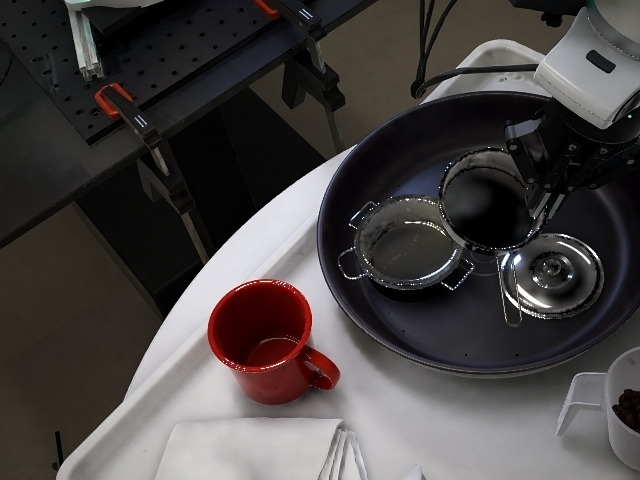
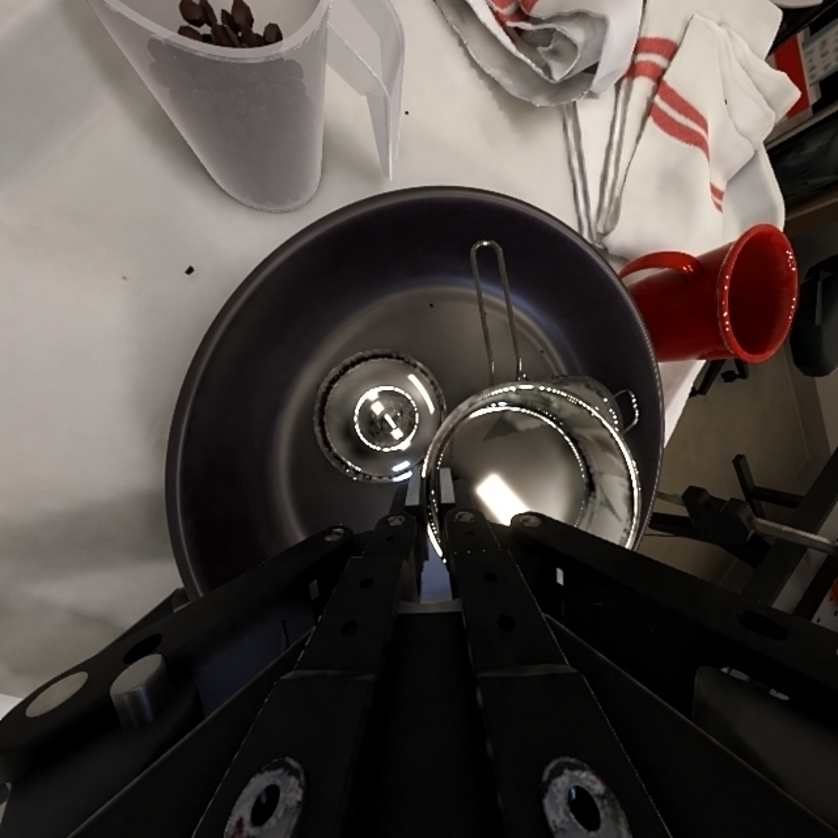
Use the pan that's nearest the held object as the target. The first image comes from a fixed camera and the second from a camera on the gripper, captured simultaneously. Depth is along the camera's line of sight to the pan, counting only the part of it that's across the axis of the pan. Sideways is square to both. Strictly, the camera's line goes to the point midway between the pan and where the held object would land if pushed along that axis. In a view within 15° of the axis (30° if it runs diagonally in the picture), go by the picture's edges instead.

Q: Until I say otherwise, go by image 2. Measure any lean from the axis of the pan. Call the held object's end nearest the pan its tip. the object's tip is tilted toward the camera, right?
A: no
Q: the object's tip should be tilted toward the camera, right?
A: yes
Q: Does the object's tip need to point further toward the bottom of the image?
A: No
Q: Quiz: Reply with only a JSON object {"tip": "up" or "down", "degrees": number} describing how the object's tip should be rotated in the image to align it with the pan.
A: {"tip": "up", "degrees": 3.9}
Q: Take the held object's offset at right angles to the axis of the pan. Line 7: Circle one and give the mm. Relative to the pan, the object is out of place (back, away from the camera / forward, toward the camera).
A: Forward, toward the camera, 3.0 mm
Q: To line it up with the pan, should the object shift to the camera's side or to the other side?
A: the other side
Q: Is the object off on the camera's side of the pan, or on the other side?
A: the camera's side
